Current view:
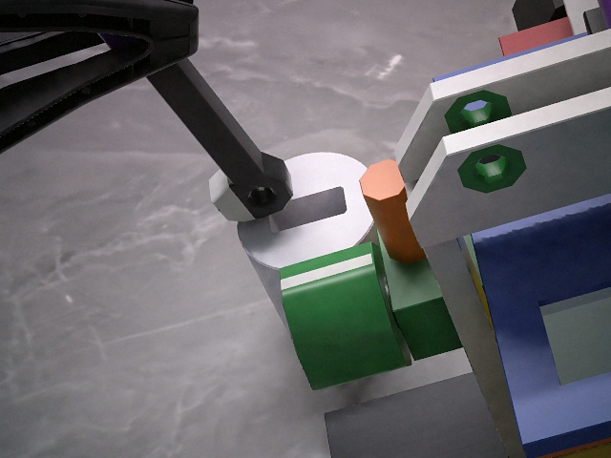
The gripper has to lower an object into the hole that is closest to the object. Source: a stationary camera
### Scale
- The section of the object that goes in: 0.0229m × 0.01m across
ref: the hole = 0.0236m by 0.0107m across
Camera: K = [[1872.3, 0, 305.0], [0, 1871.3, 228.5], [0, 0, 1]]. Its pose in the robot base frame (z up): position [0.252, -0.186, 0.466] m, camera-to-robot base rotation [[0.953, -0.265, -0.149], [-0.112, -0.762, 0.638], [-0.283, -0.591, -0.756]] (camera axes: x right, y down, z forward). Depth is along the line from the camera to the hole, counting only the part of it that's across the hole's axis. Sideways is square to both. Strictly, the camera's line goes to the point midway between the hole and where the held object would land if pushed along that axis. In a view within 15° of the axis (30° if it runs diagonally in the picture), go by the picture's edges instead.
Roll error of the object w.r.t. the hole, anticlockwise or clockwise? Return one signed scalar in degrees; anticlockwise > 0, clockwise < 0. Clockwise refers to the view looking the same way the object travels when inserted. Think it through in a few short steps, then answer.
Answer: Across its bottom, its midline runs from (246, 213) to (288, 196)
Matched to the hole, that would run from (246, 213) to (288, 196)
So it's rolled about 0°
Answer: 0
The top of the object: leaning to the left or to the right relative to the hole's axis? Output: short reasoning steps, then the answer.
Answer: Bottom at (267, 204)
50 mm back along its center line: (187, 105)
If it were straight, that would be at (213, 96)
The difference has a component of 27.4 px to the left
At about 3.59 px/mm, that's 27.4 / 3.59 = 7.6 mm
Its top leans asin(7.6 / 50) = 9° that way, so its bottom points to the right
Answer: left
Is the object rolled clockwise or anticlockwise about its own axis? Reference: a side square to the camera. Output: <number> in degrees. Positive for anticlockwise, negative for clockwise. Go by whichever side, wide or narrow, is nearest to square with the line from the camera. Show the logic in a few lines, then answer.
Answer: Across its bottom, its midline runs from (246, 213) to (288, 196)
Square to the camera, that would run from (248, 219) to (285, 189)
So it's rolled about 23° clockwise
Answer: -23
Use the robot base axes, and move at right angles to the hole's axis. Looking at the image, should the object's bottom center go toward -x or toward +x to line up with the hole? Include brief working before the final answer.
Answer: Move to the right ≈ 10.1 mm, along [0.97, 0.23, 0.00]
Move further from the camera ≈ -7.1 mm, along [-0.23, 0.97, 0.00]
x: 10.1 × 0.97 + -7.1 × -0.23 = 11.4 mm
Answer: +x
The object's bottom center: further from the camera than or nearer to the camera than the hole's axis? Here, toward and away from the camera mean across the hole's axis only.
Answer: further
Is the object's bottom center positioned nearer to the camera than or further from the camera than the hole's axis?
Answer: further
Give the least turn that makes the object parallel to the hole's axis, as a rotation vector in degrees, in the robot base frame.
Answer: [0, 9, 0]
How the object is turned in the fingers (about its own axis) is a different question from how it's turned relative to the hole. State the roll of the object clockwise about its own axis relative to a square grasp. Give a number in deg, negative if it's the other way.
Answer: 1
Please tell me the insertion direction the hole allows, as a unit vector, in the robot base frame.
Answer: [0.00, 0.00, -1.00]
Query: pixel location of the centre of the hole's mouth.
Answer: (307, 209)
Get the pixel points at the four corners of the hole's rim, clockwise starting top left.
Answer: (267, 206), (343, 185), (347, 212), (271, 233)
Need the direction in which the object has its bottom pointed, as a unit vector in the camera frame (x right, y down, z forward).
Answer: [0.43, 0.54, 0.72]
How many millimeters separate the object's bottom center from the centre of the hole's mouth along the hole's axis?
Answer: 1.8 mm
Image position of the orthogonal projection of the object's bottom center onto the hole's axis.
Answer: (305, 205)
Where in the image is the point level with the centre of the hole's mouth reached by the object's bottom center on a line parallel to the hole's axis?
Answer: (269, 208)
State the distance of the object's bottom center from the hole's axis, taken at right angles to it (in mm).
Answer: 12.3
